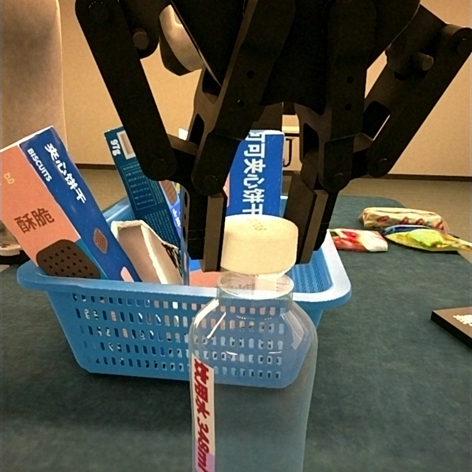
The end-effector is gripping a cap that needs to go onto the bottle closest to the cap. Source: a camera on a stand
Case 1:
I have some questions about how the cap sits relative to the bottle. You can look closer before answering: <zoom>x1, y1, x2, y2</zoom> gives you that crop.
<zoom>190, 180, 330, 320</zoom>
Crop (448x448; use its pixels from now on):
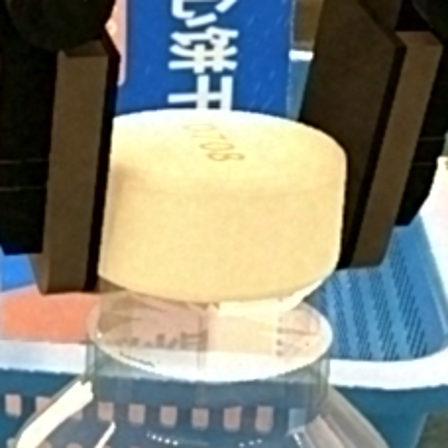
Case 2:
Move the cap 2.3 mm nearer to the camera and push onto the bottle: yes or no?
Yes. It's already straight, so go ahead.
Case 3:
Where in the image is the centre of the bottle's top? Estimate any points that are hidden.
[211, 273]
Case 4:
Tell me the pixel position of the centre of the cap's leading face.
[206, 255]
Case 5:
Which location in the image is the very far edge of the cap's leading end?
[208, 213]
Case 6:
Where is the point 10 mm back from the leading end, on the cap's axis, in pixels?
[210, 187]
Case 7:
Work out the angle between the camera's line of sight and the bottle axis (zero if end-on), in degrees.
69
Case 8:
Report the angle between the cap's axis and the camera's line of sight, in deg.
69
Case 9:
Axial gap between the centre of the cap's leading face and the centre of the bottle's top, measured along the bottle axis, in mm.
1.6 mm
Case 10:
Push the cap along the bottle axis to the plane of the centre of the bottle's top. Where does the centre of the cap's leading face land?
[206, 266]
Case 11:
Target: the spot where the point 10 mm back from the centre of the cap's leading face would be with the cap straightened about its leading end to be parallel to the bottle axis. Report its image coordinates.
[209, 187]
